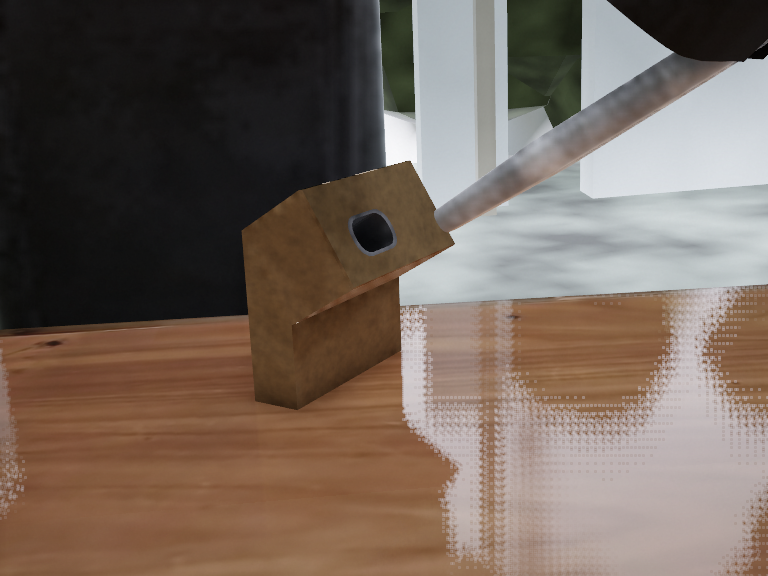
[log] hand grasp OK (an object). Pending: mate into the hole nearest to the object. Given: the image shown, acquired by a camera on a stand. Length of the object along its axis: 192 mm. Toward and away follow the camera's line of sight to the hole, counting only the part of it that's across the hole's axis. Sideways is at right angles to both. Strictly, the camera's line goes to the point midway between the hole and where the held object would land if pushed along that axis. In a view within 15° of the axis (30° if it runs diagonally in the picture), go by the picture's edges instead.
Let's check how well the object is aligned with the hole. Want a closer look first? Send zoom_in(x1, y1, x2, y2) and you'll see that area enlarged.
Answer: zoom_in(300, 90, 580, 370)
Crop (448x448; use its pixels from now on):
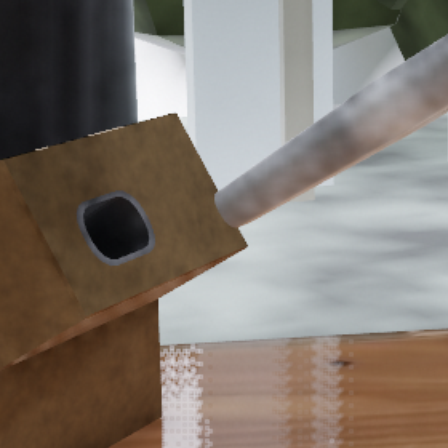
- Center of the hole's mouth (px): x=116, y=227
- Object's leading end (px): x=234, y=207
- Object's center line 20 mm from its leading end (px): x=341, y=140
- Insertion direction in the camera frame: [-0.70, 0.40, 0.58]
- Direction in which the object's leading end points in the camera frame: [-0.70, 0.42, 0.58]
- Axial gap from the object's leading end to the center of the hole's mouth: 16.0 mm
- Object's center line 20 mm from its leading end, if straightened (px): x=342, y=142
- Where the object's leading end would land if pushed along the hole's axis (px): x=155, y=254
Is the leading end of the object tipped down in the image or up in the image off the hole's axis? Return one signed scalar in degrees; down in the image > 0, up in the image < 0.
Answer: 0.8
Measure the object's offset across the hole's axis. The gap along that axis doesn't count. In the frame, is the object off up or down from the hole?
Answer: down
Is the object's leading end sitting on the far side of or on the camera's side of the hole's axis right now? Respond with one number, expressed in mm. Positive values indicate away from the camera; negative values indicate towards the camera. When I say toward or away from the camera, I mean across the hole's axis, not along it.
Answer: 5.1
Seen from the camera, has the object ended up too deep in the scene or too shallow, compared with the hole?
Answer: Too deep
